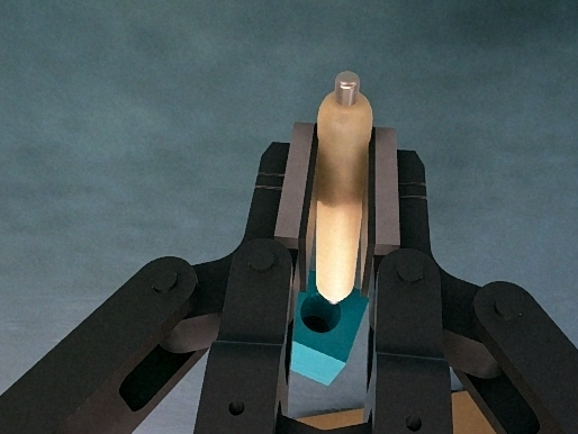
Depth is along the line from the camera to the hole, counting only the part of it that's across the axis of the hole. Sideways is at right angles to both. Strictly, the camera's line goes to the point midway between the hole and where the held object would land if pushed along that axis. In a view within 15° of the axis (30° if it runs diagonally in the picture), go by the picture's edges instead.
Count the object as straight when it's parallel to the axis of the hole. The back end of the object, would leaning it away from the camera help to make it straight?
No

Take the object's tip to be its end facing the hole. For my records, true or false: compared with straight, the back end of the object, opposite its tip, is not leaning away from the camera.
False

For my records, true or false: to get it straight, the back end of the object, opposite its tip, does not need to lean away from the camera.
True

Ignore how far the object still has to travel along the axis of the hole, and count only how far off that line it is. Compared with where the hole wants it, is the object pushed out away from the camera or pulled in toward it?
Pushed out

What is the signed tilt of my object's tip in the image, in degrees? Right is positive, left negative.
9°

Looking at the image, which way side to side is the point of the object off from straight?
Right

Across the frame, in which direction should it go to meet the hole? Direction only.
left

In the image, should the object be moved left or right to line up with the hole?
Left

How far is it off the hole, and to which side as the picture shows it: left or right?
3 mm to the right
